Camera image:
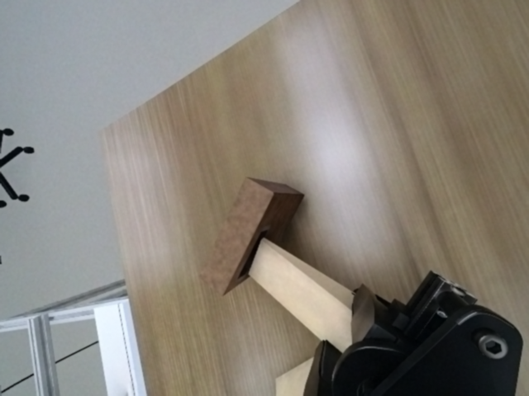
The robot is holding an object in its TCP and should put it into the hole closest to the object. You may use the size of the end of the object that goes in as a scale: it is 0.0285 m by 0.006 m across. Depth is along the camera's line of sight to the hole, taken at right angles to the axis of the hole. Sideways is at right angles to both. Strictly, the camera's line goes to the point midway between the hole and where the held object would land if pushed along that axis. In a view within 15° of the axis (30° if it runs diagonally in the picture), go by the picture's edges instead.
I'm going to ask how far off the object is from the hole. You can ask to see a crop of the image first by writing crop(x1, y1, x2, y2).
crop(210, 170, 370, 330)
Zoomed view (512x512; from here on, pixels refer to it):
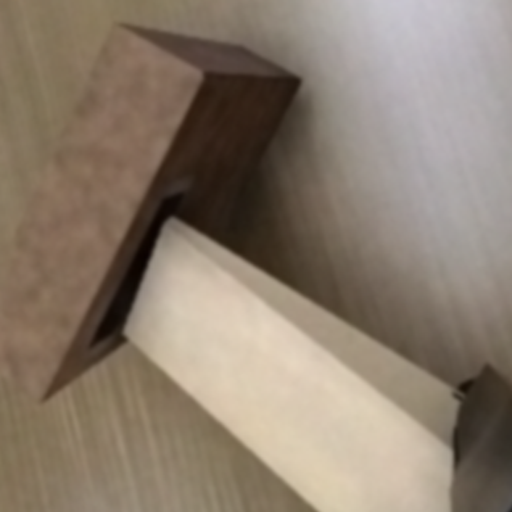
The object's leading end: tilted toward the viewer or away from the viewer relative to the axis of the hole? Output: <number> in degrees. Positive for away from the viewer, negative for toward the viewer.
+3
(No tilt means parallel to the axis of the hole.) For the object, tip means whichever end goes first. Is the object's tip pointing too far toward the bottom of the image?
No
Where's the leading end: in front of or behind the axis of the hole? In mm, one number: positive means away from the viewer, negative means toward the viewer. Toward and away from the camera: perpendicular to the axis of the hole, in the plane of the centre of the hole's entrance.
+4.8
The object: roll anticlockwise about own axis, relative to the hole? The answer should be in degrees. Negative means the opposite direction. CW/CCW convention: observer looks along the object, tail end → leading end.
+15
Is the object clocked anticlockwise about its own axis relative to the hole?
yes
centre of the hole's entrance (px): (137, 269)
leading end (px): (144, 274)
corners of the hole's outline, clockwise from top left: (163, 198), (186, 190), (114, 332), (86, 351)
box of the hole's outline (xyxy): [86, 190, 186, 351]
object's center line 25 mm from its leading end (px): (249, 353)
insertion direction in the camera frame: [-0.81, -0.47, 0.34]
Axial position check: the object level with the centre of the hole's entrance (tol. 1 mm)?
yes
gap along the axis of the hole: 0.6 mm
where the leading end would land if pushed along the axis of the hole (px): (142, 273)
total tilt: 3 degrees
